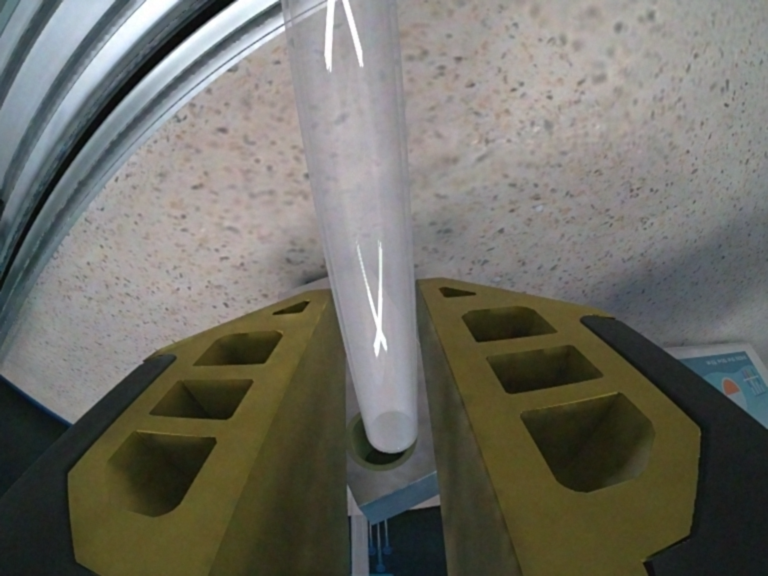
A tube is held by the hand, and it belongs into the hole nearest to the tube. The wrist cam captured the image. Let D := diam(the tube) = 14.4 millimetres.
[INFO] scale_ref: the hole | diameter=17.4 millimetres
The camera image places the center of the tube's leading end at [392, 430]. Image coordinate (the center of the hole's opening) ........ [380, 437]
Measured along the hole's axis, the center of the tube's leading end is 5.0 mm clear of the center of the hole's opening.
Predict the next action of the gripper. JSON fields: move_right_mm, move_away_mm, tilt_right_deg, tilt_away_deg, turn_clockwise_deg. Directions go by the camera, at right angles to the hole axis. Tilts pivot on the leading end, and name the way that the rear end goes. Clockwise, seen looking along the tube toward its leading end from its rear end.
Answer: {"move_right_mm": -3.6, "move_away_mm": 0.3, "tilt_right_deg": 1, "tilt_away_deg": -8, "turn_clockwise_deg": 0}

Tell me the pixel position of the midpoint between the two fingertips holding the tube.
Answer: [377, 299]

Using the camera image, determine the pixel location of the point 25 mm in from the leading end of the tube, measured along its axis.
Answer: [385, 376]

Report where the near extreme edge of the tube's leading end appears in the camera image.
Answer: [395, 452]

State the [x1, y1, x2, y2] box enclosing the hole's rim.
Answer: [351, 410, 410, 464]

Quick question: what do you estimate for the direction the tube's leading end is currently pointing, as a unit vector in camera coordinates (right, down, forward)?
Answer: [0.08, 0.79, 0.61]

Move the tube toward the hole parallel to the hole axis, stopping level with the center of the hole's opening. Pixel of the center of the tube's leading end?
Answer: [392, 436]

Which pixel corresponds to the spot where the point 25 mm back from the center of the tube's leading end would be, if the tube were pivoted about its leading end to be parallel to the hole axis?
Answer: [388, 388]
